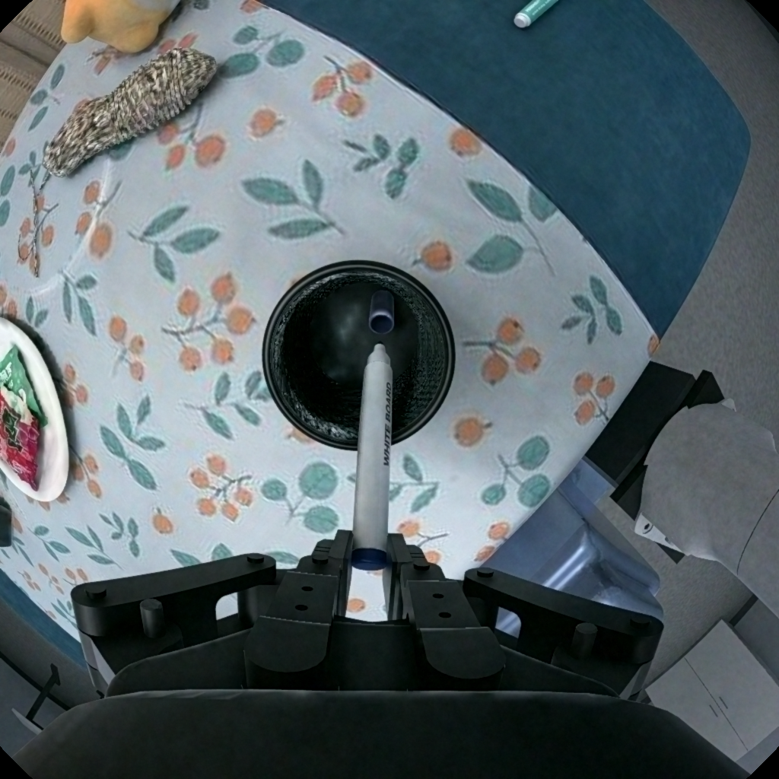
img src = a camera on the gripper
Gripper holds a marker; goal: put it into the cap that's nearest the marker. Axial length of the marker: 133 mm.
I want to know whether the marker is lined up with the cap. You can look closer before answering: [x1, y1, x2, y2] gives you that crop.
[340, 300, 440, 400]
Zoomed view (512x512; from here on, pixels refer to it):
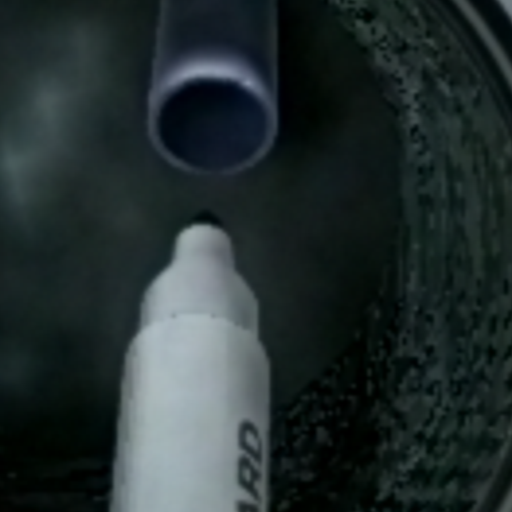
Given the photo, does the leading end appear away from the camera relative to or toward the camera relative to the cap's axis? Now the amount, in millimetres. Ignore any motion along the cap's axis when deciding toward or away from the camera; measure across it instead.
1.8 mm away
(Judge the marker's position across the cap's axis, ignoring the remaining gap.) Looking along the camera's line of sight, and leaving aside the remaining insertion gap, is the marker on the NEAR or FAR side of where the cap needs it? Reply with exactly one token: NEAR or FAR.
FAR
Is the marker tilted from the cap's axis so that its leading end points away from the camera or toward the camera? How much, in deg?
0°
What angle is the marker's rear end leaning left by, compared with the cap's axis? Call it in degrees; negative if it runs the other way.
0
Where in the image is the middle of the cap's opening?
(212, 126)
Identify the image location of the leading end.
(205, 214)
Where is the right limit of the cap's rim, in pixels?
(268, 129)
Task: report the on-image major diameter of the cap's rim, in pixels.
110
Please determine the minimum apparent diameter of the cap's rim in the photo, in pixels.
87
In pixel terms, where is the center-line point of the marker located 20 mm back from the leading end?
(198, 328)
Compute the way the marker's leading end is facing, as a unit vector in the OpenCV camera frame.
[0.02, -0.72, 0.69]
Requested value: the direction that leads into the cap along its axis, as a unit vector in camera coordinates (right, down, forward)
[0.01, -0.73, 0.69]
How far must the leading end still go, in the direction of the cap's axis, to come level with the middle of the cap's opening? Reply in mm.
15.2 mm
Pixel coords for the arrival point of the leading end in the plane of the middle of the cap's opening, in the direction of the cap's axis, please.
(209, 137)
